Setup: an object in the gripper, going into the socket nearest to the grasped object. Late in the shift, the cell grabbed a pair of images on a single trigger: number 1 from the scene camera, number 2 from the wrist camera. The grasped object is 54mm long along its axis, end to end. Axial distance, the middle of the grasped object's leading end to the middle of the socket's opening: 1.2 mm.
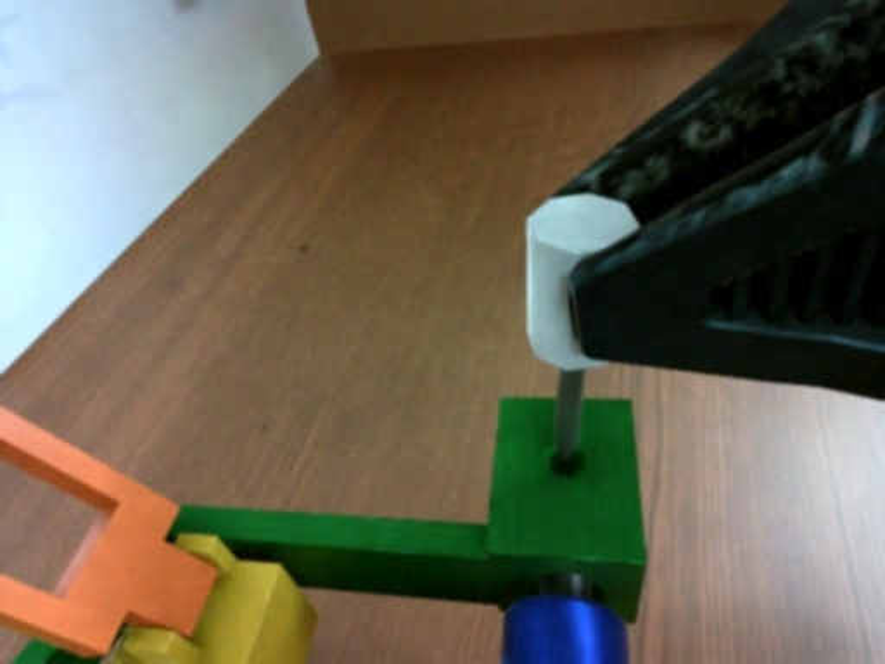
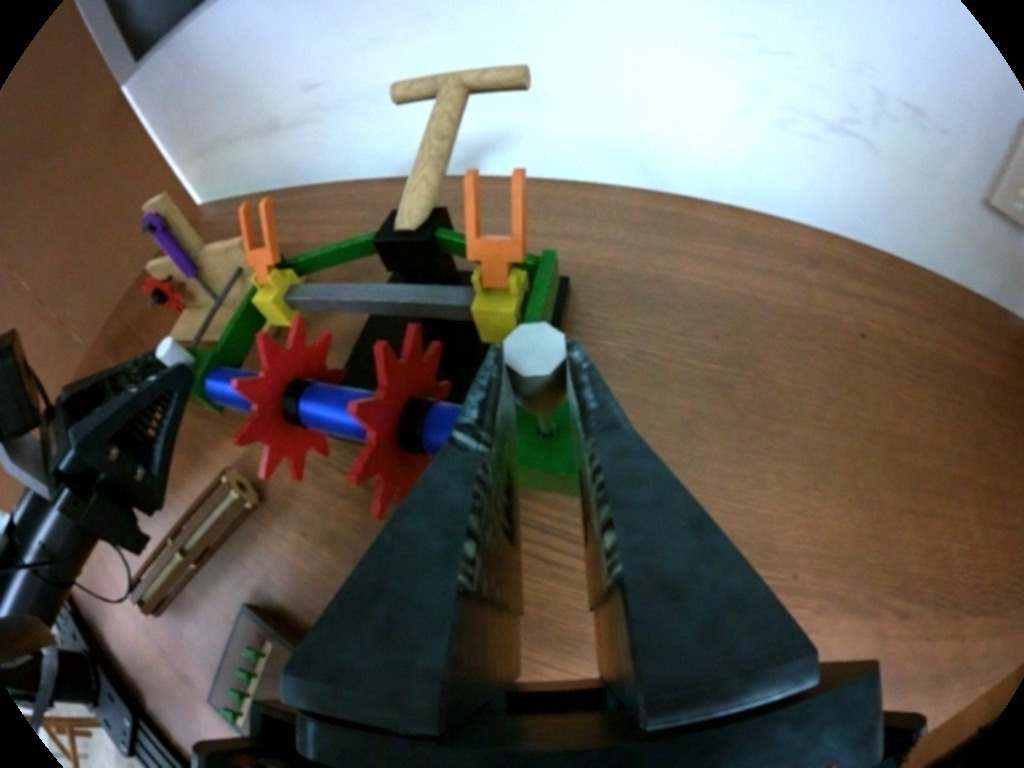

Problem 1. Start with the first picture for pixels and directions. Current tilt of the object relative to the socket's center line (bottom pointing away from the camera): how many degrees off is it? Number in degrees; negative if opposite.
-1
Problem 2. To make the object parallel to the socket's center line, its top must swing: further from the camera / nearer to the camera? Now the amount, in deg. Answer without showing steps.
Nearer, 1°
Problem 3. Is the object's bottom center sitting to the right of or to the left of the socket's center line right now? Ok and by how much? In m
Right, 0.0003 m
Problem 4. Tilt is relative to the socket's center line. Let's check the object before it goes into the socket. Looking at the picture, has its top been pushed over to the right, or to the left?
Right
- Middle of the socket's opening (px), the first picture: [564, 459]
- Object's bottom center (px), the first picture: [565, 455]
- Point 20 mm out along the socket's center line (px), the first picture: [562, 395]
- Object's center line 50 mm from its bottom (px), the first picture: [580, 245]
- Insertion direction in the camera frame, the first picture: [0.16, 0.71, 0.68]
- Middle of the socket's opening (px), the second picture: [547, 432]
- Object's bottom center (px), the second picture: [547, 431]
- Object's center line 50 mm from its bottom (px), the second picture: [535, 357]
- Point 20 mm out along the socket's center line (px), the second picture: [543, 406]
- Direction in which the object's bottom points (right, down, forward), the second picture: [0.13, 0.45, 0.88]
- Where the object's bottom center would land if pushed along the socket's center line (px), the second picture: [547, 433]
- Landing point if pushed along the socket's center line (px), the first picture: [565, 459]
